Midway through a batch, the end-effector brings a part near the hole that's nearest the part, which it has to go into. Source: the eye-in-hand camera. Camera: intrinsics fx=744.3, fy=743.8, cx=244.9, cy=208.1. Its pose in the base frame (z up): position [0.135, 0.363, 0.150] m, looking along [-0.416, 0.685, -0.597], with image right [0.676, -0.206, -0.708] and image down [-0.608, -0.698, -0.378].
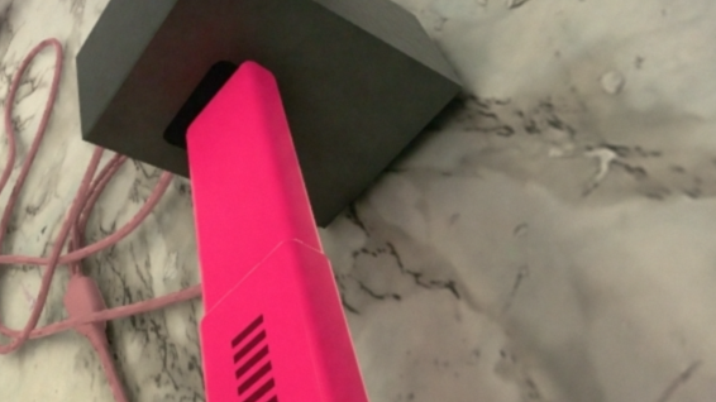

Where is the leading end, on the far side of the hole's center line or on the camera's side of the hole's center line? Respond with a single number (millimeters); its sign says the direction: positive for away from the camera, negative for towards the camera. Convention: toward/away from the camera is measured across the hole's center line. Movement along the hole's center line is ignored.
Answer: -3.0
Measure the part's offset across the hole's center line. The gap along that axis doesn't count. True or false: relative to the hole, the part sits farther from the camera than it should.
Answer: False
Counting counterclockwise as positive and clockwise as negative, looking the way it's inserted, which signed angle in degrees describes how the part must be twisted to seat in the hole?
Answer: 3.6°
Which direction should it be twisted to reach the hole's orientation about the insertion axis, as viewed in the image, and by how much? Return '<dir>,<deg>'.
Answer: counterclockwise,3.6
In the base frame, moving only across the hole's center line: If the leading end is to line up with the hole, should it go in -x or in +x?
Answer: -x
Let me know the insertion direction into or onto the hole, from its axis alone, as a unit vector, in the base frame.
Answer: [0.01, 1.00, 0.00]
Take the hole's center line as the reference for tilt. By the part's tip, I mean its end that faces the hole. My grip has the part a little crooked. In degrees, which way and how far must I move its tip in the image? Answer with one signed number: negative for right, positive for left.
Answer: 3.8°
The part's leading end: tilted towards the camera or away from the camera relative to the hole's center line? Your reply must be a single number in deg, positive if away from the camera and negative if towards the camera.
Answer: 4.8
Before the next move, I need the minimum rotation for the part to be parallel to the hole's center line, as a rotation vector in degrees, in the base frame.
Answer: [6, 0, 0]
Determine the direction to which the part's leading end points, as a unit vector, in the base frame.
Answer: [0.02, 0.99, -0.11]
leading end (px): (228, 101)
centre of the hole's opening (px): (206, 107)
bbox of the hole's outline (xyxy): [158, 56, 256, 153]
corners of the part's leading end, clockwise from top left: (246, 54), (275, 72), (211, 143), (183, 128)
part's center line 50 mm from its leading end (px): (256, 252)
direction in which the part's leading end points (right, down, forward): [-0.12, -0.66, 0.74]
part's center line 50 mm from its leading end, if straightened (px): (277, 262)
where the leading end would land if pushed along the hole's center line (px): (225, 91)
